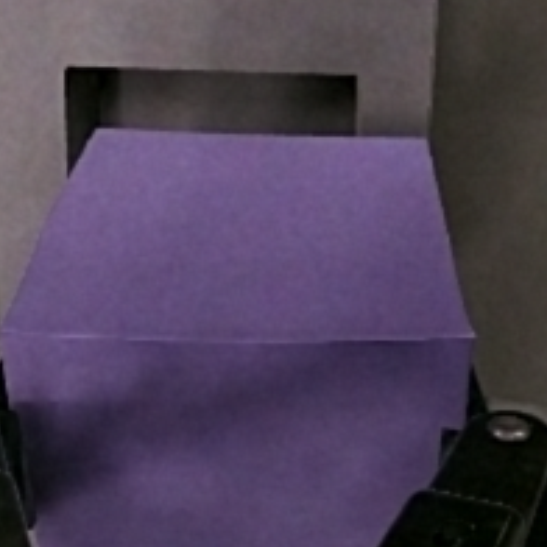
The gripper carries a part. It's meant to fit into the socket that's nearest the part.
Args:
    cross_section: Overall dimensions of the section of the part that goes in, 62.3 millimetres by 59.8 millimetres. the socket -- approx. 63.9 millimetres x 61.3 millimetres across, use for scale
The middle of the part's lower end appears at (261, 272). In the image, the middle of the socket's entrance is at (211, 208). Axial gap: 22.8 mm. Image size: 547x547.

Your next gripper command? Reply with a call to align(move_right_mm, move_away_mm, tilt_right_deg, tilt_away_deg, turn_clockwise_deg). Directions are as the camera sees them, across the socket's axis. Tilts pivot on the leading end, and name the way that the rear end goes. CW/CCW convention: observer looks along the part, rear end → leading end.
align(-12.7, -1.5, -1, -7, 0)
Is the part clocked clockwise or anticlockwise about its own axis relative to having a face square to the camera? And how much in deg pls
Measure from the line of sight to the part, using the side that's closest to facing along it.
6° anticlockwise
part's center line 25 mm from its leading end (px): (251, 349)
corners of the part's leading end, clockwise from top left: (94, 126), (433, 136), (408, 395), (115, 382)
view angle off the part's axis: 32°
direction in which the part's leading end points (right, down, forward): [0.05, -0.32, 0.95]
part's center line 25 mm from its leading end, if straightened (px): (252, 333)
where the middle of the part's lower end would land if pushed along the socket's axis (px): (268, 228)
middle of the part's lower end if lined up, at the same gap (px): (198, 250)
